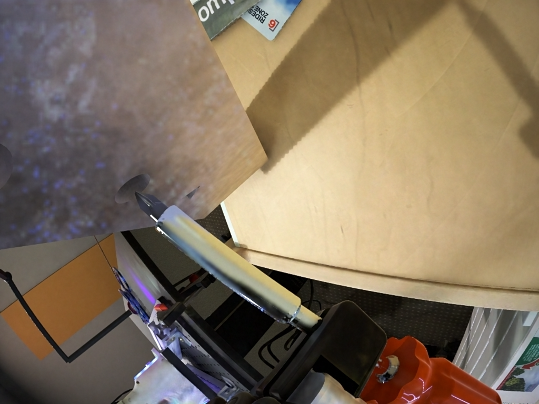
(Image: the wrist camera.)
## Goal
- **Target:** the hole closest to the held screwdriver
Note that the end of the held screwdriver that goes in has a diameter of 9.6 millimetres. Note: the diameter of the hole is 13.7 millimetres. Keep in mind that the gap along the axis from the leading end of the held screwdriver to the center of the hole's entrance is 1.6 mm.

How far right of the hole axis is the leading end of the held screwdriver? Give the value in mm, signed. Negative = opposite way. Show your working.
Leading end at x=135, y=192, hole at x=132, y=189
Gap along the axis ≈ 1.6 mm
Pushed straight in, it lands at x=133, y=188
Its miss has a component of 0.6 px right
Scale that way ≈ 3.12 px/mm
Offset = 0.6 / 3.12 = 0.2 mm
So: 0.2
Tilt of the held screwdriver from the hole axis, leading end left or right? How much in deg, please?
left, 12°
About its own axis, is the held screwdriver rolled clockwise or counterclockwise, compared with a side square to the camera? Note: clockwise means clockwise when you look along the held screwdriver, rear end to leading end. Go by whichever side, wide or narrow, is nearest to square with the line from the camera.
counterclockwise
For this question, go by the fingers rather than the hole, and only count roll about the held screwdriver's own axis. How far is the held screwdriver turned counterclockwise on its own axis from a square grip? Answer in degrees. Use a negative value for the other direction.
-34
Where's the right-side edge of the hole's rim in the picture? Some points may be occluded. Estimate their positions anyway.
x=149, y=176
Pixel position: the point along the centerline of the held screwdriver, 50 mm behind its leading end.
x=264, y=293
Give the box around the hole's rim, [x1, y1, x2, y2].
[114, 173, 150, 203]
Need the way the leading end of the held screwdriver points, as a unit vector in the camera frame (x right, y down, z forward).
[-0.80, -0.60, 0.00]
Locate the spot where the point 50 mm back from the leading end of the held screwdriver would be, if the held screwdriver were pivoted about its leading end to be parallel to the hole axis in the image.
x=240, y=319
